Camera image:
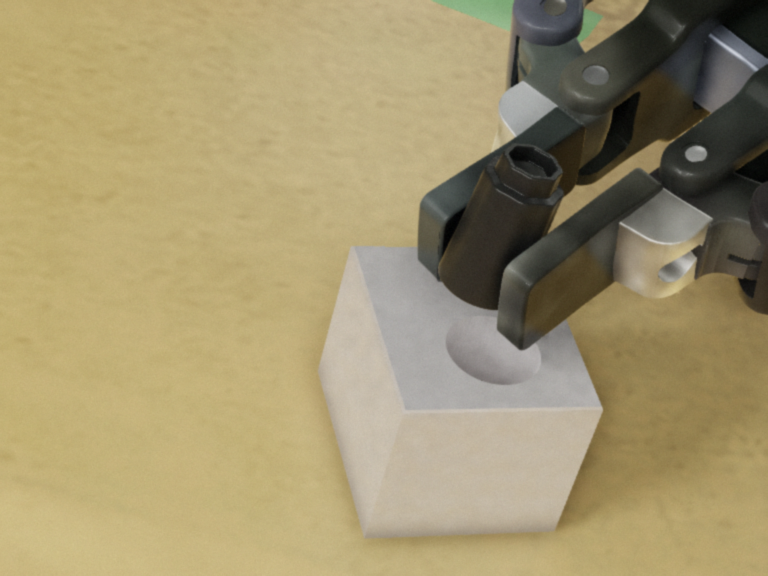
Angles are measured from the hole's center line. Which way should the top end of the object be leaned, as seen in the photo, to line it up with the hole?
Left
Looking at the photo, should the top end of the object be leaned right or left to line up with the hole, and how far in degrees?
Left, 5°
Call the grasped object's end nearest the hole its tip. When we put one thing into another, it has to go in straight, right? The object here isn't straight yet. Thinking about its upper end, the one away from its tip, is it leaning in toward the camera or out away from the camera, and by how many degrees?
Out away from the camera, 6 degrees.
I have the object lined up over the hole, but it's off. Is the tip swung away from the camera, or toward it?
Toward the camera.
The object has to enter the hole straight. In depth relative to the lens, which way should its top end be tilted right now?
Toward the lens
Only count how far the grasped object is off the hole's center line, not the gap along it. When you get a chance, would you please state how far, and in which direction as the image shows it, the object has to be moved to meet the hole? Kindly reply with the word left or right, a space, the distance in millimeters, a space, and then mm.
right 6.8 mm
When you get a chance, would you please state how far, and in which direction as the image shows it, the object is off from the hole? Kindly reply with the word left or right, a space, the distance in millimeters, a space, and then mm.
left 6.8 mm
